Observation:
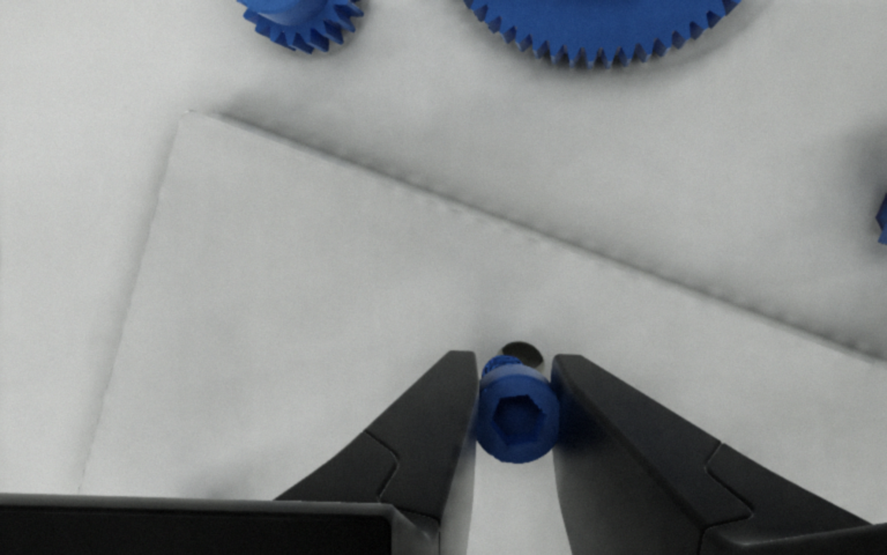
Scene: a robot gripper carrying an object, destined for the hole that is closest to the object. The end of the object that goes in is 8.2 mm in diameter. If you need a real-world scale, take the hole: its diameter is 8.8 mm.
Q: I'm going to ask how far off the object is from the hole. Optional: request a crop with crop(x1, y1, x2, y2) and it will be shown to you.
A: crop(420, 310, 570, 460)
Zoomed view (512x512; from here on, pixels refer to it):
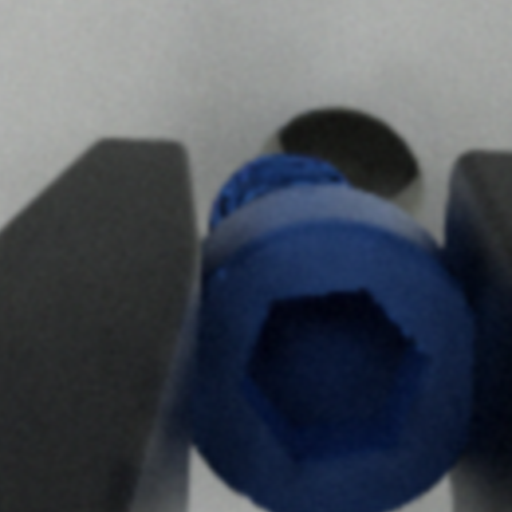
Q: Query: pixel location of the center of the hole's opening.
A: (336, 192)
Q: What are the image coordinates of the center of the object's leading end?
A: (286, 227)
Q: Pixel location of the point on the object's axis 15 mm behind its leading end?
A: (310, 297)
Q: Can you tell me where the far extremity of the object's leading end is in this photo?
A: (262, 302)
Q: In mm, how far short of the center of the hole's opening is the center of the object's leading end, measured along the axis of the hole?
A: 2 mm
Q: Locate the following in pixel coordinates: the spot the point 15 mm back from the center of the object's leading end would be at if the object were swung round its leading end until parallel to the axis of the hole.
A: (254, 315)
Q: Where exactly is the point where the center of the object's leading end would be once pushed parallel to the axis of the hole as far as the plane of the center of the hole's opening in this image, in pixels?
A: (289, 217)
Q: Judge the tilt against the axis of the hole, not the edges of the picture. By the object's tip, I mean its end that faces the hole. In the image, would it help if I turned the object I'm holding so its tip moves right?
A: Yes
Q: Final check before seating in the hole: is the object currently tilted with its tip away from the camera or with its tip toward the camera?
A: It is tilted with its tip 6° away from the camera.
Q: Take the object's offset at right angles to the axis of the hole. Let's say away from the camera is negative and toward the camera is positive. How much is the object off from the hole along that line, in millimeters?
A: -2 mm
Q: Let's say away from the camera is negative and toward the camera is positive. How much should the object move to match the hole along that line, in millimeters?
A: +2 mm
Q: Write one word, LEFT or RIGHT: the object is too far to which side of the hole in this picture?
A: LEFT
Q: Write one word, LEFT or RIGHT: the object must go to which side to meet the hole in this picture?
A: RIGHT
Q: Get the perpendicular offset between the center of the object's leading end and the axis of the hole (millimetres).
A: 3 mm
